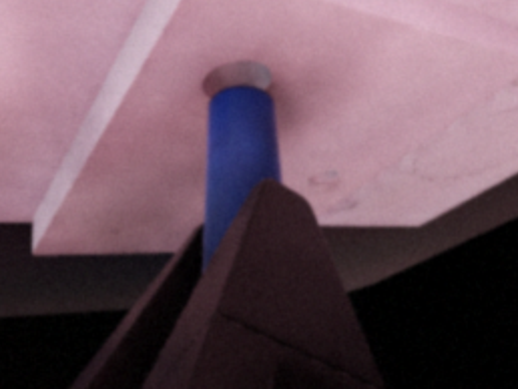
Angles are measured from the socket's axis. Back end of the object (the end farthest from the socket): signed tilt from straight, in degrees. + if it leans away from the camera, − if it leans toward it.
-11°

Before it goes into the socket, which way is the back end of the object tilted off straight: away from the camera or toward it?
The back end is tilted 11° toward the camera.

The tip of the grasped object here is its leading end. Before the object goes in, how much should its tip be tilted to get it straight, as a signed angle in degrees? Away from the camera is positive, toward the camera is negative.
-11°

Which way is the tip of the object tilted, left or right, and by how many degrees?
Right, 8 degrees

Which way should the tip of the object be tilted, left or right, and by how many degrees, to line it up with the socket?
Left, 8 degrees
